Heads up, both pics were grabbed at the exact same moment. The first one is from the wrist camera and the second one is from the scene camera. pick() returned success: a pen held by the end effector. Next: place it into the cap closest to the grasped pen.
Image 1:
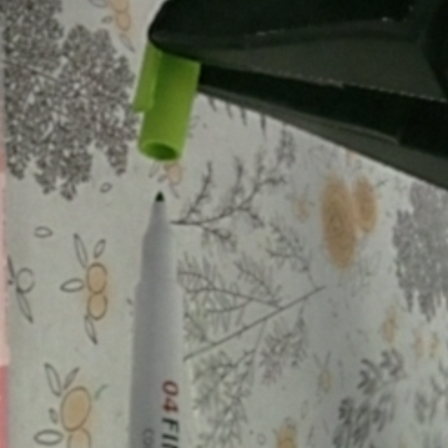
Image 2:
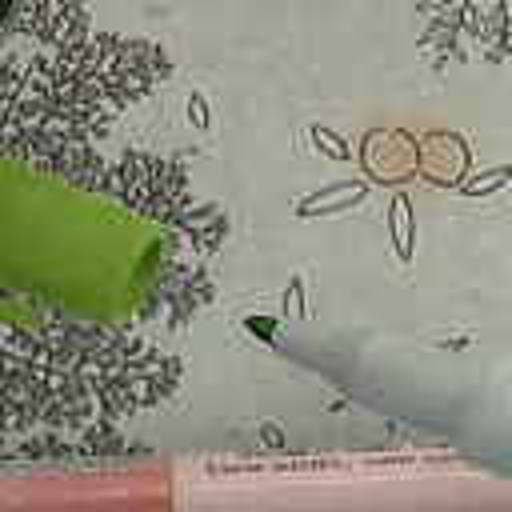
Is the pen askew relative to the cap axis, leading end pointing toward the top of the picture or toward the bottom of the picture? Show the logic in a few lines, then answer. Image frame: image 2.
Leading end at (244, 320)
20 mm back along its center line: (442, 394)
If it were straight, that would be at (444, 405)
The difference has a component of 9.2 px toward the top of the picture
At about 11.05 px/mm, that's 9.2 / 11.05 = 0.8 mm
Its tail end leans asin(0.8 / 20) = 2° that way, so its leading end points toward the bottom of the picture
Answer: down

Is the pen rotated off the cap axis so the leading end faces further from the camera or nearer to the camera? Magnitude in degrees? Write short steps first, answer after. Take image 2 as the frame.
If it were straight, the pen would be seen about 82° from end-on
It's seen about 68° from end-on
Its tail end leans 82 - 68 = 14° nearer to the camera, so its leading end points further from the camera
Answer: further, 14°

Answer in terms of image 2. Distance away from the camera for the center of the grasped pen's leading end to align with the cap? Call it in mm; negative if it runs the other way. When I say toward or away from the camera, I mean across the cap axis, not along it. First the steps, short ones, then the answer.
Image 2: leading end at (244, 320), cap at (139, 278)
Image 1: leading end at (159, 191), cap at (159, 151)
Let g be the gap along the axis, d the offset away from image 2's camera, and s the offset downward in image 2
s ≈ -0.2 mm
In image 2 it looks 10.1 mm out along the axis: 0.97 g + 0.23 d = 10.1
In image 1 it looks 2.0 mm across the axis (right is positive): -0.53 d - 0.85 s = 2.0
Solving: g = 11.2 mm, d = -3.5 mm
Answer: 3.5

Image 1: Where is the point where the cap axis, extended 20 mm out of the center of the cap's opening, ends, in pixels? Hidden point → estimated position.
(142, 230)

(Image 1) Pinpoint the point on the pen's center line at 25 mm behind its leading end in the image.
(158, 296)

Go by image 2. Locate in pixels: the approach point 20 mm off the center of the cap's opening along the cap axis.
(334, 361)

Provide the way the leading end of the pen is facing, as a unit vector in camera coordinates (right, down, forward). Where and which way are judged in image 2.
[-0.92, -0.33, 0.20]

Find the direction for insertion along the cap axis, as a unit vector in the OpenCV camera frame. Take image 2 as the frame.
[-0.92, -0.39, -0.02]

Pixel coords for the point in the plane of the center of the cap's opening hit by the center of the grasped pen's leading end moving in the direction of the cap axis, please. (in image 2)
(132, 273)

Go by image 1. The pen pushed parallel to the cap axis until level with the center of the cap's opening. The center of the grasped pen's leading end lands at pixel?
(168, 147)

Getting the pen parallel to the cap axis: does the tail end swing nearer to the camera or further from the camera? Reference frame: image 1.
further

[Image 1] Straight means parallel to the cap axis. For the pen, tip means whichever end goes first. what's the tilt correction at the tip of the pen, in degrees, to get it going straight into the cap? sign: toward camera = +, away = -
+10°
